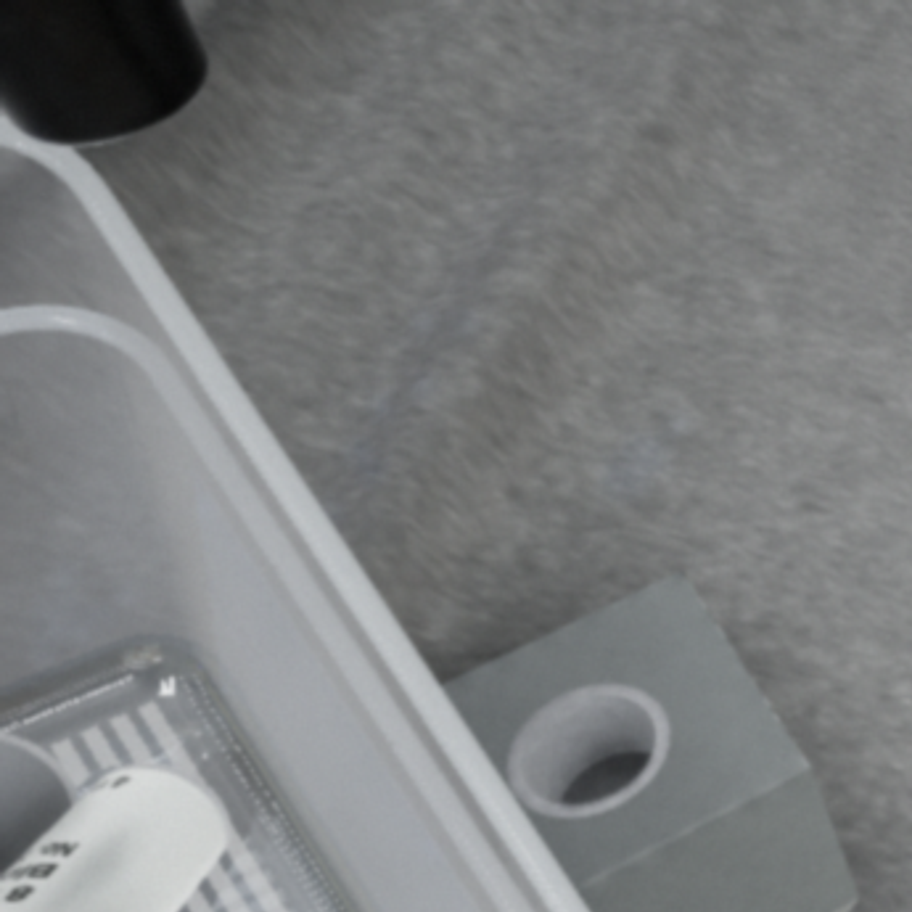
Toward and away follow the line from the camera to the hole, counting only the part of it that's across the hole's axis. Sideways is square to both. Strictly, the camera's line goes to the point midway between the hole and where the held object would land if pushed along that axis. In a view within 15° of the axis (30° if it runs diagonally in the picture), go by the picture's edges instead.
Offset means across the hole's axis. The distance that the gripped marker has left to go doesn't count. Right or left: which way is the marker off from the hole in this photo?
It's off to the left.

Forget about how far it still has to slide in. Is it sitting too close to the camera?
Yes

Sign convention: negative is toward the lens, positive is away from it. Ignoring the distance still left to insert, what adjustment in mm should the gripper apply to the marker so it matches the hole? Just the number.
2

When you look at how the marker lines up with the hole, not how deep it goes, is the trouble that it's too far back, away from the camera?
No
